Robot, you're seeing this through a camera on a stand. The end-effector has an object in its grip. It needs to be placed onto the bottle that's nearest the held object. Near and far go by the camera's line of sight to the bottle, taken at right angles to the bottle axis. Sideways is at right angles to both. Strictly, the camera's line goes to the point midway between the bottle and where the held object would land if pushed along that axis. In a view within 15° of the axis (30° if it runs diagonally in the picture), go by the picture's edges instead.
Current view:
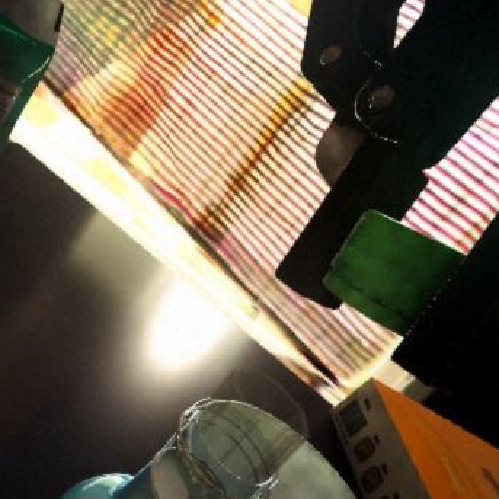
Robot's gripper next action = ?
Tilt the object's top 8° right and 4° toward the camera, pivoting on its lower end. Move the object 4 mm left and 8 mm toward the camera. Then guide it straight on.
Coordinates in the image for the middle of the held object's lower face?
[377, 312]
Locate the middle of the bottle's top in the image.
[270, 401]
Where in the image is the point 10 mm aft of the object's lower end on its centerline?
[403, 272]
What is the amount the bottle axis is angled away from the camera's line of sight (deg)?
63
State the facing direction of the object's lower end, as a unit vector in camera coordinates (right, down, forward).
[-0.43, 0.87, 0.22]
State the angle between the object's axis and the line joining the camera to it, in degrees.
82
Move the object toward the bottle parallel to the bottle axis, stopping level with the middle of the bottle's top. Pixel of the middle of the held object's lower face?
[293, 403]
